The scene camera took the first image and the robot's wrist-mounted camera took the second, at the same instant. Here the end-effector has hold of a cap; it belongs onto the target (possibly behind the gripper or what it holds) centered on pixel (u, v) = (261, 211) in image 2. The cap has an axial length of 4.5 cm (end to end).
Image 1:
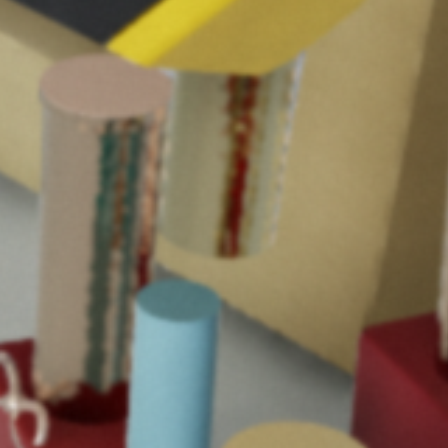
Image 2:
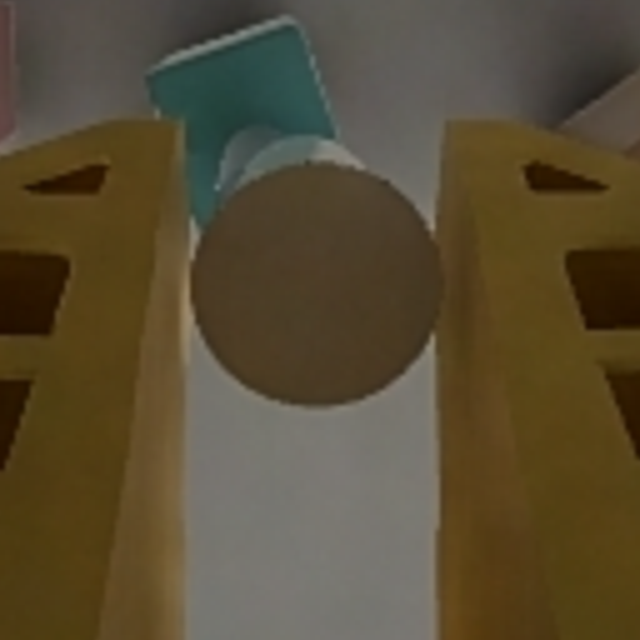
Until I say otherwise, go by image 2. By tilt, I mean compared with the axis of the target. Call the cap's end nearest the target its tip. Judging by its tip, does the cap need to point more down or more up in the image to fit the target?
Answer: up
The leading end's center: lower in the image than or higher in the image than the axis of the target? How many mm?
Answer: Higher, 2.3 mm
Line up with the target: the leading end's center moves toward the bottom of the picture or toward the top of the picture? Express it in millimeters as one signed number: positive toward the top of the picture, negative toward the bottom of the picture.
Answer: -2.3
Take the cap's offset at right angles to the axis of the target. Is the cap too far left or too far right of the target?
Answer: right
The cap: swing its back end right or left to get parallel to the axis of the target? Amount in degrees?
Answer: Right, 1°
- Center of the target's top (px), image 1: (178, 300)
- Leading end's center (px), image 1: (216, 231)
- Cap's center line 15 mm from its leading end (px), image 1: (231, 106)
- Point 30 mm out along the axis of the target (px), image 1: (196, 55)
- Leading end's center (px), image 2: (304, 204)
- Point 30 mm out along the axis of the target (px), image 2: (262, 274)
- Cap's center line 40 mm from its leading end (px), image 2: (315, 274)
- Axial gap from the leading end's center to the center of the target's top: 10.5 mm
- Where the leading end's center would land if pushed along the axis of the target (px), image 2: (300, 188)
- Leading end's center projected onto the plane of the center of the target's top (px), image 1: (210, 315)
